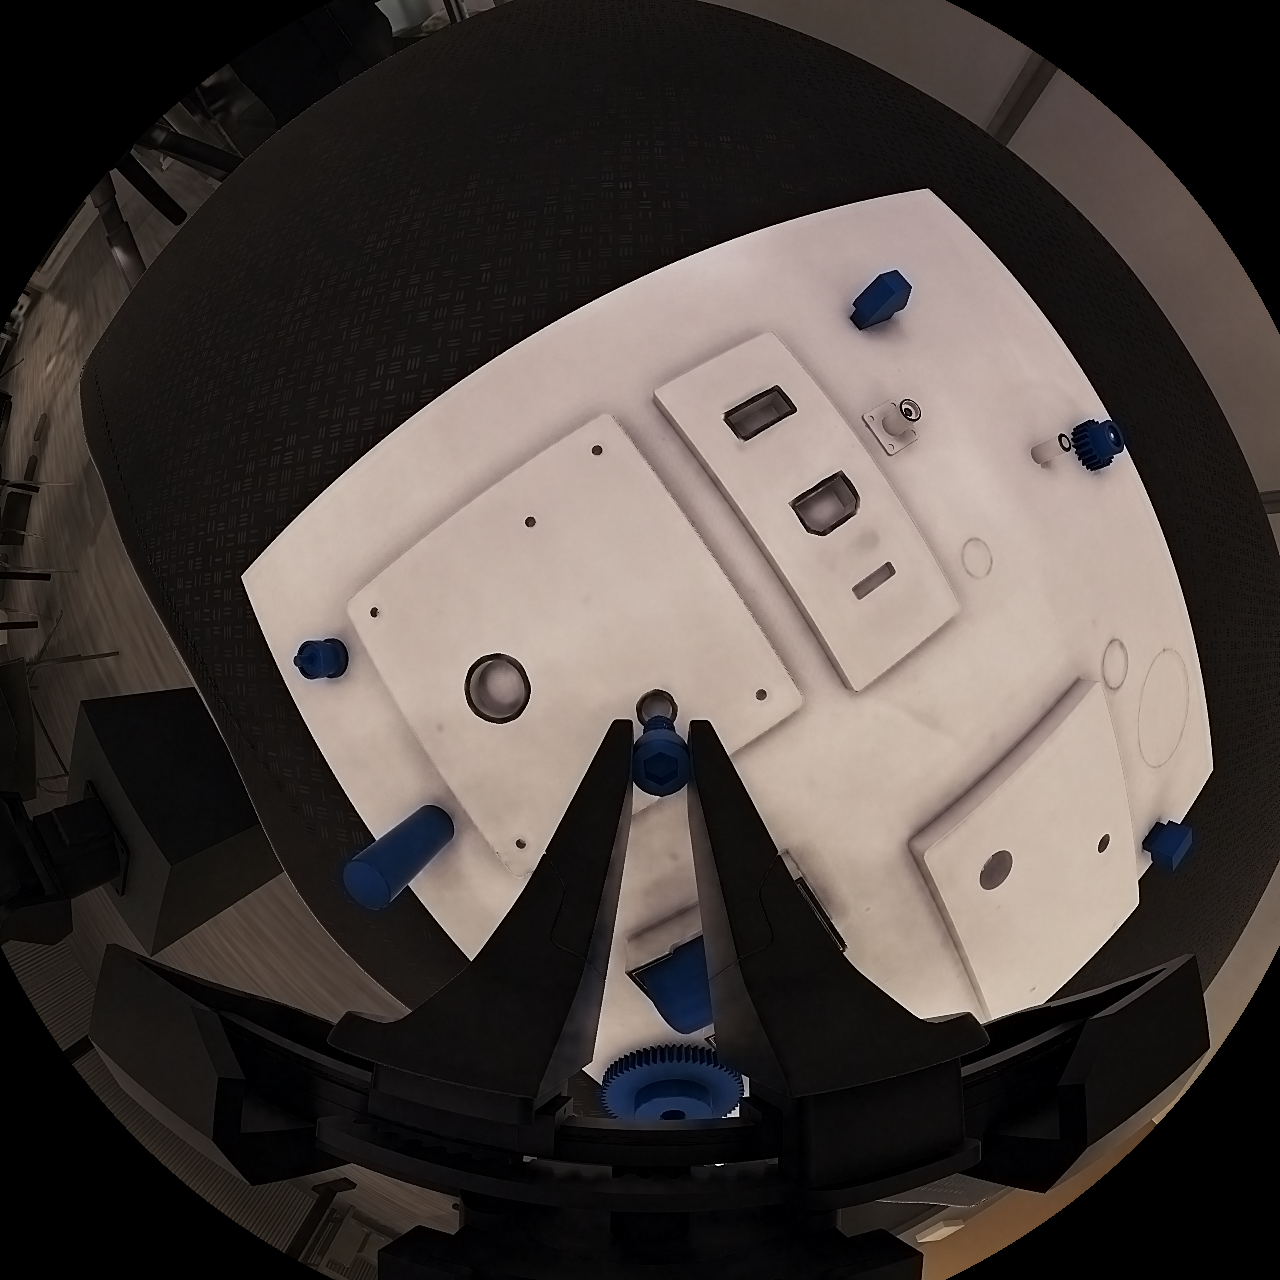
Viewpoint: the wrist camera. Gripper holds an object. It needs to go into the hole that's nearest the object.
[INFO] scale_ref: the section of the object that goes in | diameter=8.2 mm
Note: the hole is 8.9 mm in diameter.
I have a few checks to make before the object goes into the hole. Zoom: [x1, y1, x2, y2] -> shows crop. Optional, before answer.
[620, 680, 720, 780]
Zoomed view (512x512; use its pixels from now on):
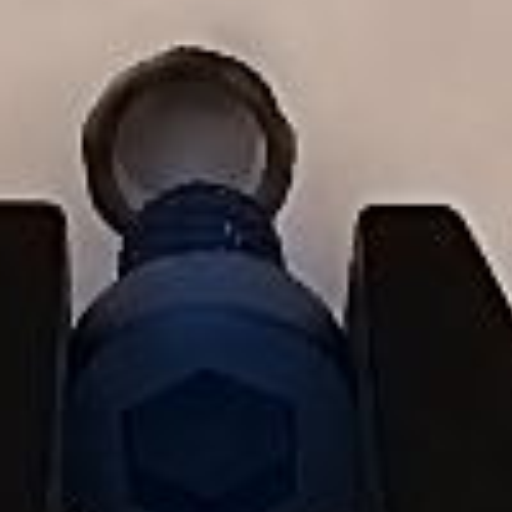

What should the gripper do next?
Swing the object's back end 5 deg toward the top of the picture, pivoting on its leading end. Move the object 0.0005 m left and 0.0022 m toward the top of the picture. Then slide it straight in.

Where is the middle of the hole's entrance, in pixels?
[188, 156]

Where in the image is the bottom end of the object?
[200, 257]

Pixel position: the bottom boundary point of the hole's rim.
[187, 233]

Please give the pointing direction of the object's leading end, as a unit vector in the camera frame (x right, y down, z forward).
[0.03, -0.11, 0.99]

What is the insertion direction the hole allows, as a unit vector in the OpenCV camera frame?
[0.03, -0.01, 1.00]

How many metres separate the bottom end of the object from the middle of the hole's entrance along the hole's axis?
Hard to tell when looking along the axis: about 0.0170 to 0.0320 m. A side view would settle it.

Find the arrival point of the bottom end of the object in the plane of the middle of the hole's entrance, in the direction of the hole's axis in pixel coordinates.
[196, 193]
